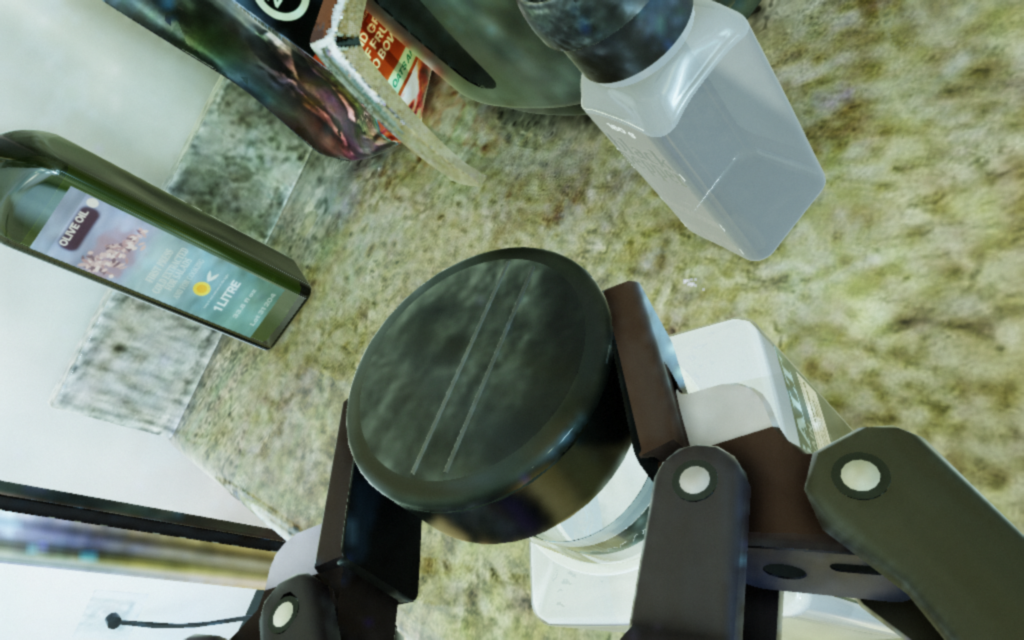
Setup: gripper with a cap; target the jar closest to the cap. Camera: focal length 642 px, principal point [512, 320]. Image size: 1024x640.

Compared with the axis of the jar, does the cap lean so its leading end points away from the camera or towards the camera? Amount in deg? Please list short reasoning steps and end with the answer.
Leading end at [513, 409]
10 mm back along its center line: [490, 384]
If it were straight, that would be at [481, 394]
The difference has a component of 2.3 px towards the camera
At about 3.69 px/mm, that's 2.3 / 3.69 = 0.6 mm
Its rear end leans asin(0.6 / 10) = 3° that way, so its leading end points away from the camera
=> Away, 3°
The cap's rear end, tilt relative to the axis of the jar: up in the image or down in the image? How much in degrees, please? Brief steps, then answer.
Leading end at [513, 409]
10 mm back along its center line: [490, 384]
If it were straight, that would be at [481, 394]
The difference has a component of 12.4 px up in the image
At about 5.24 px/mm, that's 12.4 / 5.24 = 2.4 mm
Its rear end leans asin(2.4 / 10) = 14° that way, so its leading end points down in the image
=> Up, 14°
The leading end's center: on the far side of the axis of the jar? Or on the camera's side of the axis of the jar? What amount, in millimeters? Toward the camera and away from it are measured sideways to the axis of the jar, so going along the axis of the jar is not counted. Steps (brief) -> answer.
Leading end at [513, 409], jar at [564, 434]
Gap along the axis ≈ 19.2 mm
Pushed straight on, it lands at [565, 434]
Its miss has a component of 0.7 px towards the camera
Scale that way ≈ 3.61 px/mm
Offset = 0.7 / 3.61 = 0.2 mm
=> Camera's side, 0.2 mm
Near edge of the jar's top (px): [655, 477]
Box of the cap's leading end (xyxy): [400, 300, 644, 544]
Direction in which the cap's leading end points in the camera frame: [0.45, 0.57, 0.69]
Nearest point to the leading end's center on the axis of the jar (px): [512, 409]
